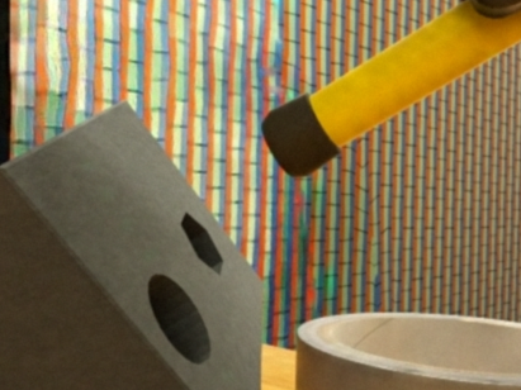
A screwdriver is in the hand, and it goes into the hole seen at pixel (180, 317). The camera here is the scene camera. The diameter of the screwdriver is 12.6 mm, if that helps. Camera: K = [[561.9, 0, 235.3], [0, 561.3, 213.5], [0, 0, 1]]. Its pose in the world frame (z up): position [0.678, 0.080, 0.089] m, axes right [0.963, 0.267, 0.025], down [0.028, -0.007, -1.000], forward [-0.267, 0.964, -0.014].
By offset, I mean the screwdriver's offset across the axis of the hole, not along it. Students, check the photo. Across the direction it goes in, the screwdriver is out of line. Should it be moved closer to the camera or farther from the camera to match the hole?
Farther
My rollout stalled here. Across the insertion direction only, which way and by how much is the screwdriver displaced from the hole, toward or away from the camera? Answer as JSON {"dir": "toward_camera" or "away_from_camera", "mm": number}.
{"dir": "toward_camera", "mm": 2.5}
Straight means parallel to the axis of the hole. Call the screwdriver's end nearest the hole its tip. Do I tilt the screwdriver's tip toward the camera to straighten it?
Yes.
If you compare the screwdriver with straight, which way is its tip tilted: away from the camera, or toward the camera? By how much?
Away from the camera, 9 degrees
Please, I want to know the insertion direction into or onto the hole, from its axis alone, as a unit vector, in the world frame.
[-0.83, 0.00, -0.56]
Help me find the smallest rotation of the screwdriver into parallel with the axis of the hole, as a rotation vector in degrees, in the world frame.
[-5, -4, 7]
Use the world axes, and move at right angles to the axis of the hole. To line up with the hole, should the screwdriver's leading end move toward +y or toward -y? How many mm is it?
4.2 mm +y
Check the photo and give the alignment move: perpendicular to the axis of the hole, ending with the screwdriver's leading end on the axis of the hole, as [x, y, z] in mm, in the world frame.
[8.4, 4.2, -12.5]
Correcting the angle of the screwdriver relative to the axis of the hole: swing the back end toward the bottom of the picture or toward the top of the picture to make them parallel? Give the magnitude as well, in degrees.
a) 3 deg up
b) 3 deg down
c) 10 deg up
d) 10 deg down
a
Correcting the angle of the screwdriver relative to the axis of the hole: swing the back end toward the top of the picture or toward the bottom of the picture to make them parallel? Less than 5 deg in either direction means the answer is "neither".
neither
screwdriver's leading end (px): (279, 149)
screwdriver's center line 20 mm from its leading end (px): (387, 84)
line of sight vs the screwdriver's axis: 75 deg
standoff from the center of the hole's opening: 32.4 mm
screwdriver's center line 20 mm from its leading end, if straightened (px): (384, 79)
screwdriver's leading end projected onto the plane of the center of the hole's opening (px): (130, 249)
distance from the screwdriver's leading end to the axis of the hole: 15.7 mm
